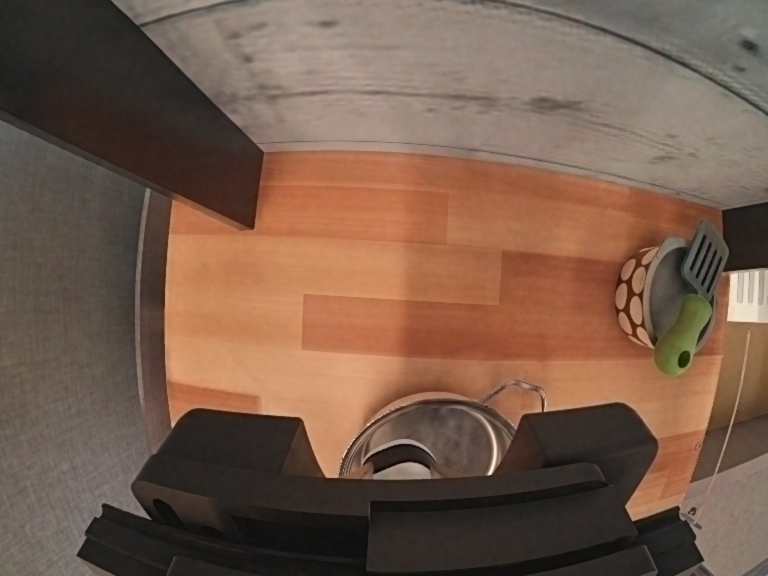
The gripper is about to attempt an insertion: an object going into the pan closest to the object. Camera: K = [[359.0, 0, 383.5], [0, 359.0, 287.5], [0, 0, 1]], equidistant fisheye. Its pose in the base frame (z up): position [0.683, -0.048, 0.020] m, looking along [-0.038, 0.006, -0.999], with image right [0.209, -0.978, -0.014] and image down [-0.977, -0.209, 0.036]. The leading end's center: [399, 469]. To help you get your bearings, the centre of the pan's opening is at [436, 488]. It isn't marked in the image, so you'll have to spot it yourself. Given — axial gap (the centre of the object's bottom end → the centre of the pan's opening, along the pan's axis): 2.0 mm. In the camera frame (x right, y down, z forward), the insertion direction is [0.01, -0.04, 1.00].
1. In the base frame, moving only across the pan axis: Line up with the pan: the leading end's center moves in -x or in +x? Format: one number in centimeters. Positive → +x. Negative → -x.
-0.86
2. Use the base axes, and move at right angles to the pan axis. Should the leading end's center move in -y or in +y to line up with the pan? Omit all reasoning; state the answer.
-y
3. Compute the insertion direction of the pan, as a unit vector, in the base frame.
[0.00, 0.00, -1.00]
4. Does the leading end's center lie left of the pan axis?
yes
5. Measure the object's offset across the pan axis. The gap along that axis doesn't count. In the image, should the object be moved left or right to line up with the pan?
Right
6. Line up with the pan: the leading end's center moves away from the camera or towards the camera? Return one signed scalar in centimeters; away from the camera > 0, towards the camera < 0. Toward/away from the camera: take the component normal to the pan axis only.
+1.53
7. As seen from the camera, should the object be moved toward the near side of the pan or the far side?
far
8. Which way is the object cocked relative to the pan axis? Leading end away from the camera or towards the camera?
away
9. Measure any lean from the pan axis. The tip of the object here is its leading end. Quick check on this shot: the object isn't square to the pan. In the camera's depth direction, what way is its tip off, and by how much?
Away from the camera, 3°
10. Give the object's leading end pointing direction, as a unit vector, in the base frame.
[-0.06, -0.01, -1.00]
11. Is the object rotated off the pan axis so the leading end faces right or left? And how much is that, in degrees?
left, 1 degree
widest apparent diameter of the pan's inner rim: 191 px
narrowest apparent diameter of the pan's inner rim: 151 px
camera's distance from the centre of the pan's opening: 18.7 cm
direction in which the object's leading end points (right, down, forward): [0.01, 0.02, 1.00]
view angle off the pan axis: 35 degrees
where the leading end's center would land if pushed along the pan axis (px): [399, 467]
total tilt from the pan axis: 4 degrees
